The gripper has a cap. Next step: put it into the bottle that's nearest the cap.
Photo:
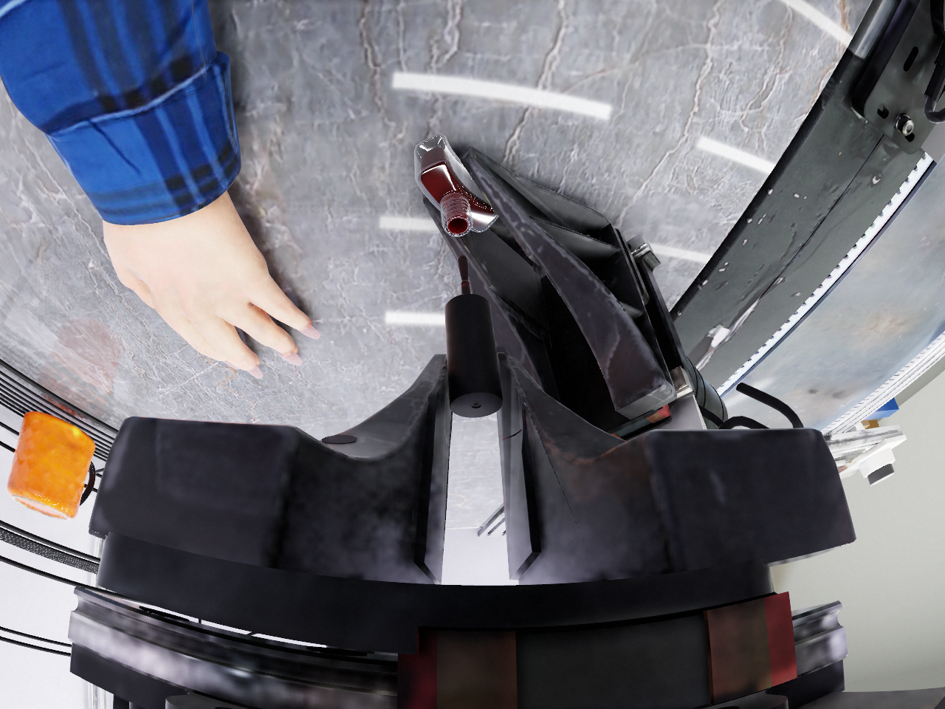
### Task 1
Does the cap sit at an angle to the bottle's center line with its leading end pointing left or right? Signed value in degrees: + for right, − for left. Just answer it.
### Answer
1
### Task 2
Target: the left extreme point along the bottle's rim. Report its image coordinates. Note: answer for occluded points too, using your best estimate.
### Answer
(448, 227)
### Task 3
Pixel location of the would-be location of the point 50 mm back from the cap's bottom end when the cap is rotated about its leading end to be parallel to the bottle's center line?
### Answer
(475, 374)
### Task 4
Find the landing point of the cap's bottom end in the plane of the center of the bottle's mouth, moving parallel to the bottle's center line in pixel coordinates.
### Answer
(459, 232)
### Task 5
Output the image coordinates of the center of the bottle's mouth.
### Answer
(457, 226)
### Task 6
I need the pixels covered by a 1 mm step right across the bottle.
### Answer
2.6
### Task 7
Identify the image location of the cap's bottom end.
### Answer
(462, 257)
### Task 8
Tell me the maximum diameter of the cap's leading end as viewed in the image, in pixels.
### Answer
11 px
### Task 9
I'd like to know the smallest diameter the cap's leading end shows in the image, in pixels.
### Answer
8 px
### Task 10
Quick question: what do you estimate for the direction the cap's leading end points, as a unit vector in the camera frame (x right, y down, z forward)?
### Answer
[-0.08, -0.81, 0.58]
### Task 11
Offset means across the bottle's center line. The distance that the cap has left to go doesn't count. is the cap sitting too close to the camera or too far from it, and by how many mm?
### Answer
too far from the camera, 3.4 mm
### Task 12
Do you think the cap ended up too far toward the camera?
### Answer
No
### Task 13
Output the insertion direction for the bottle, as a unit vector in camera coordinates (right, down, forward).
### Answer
[-0.09, -0.82, 0.57]
